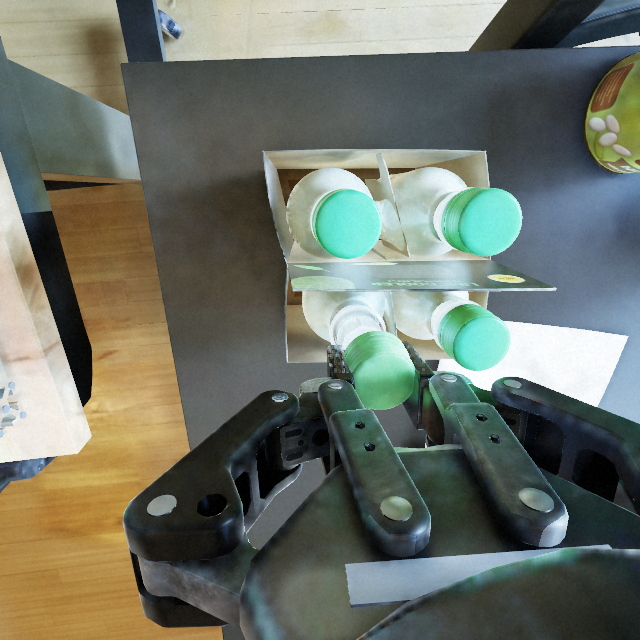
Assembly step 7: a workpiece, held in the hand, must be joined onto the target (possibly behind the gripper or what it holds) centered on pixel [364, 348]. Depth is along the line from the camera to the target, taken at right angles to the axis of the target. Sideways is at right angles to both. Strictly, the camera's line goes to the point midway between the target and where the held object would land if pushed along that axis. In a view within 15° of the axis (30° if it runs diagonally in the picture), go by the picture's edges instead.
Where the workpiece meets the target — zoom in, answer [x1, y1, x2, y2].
[320, 300, 430, 410]
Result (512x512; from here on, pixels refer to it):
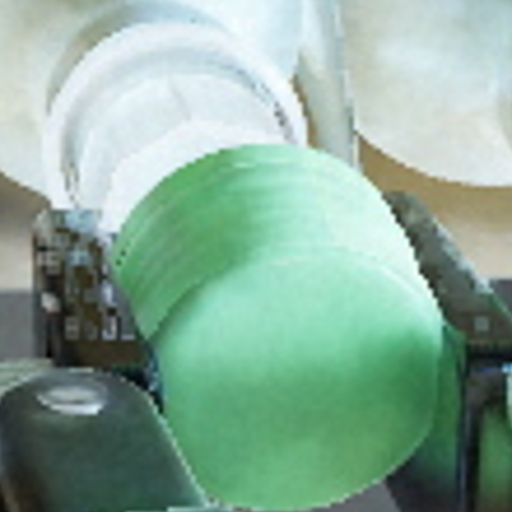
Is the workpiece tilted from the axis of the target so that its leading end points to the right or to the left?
Right
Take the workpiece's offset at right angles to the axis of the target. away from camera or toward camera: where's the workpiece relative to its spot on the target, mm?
away from camera, 3.2 mm
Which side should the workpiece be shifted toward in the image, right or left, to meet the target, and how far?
Left, 1.6 mm
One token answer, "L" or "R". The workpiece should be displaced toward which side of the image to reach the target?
L
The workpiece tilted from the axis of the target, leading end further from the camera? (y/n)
No
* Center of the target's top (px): [209, 226]
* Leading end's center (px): [253, 275]
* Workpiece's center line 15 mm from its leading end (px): [289, 371]
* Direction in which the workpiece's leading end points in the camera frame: [-0.07, -0.41, 0.91]
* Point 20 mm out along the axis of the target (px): [254, 321]
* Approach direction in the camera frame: [-0.07, -0.31, 0.95]
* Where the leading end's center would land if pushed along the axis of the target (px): [239, 248]
